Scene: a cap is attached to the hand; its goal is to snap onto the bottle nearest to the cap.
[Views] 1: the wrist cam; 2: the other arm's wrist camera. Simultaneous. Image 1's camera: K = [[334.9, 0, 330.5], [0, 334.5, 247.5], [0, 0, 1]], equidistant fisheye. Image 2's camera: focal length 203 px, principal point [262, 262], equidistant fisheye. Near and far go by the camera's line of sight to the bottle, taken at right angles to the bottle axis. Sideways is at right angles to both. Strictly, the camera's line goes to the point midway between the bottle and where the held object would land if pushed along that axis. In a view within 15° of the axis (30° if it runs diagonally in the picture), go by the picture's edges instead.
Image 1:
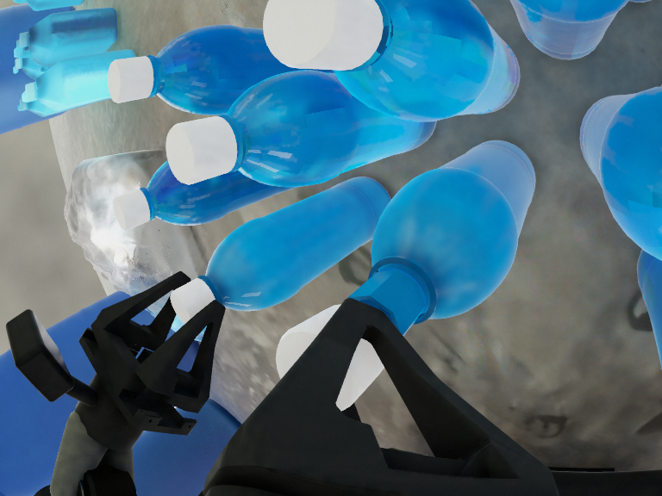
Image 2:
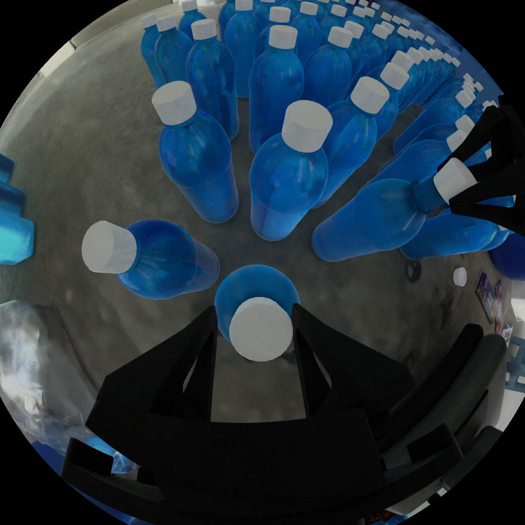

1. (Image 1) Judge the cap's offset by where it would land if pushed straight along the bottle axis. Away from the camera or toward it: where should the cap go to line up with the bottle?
Toward it

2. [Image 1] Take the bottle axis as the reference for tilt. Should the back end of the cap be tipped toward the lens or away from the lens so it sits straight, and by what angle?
Away from the lens, 15°
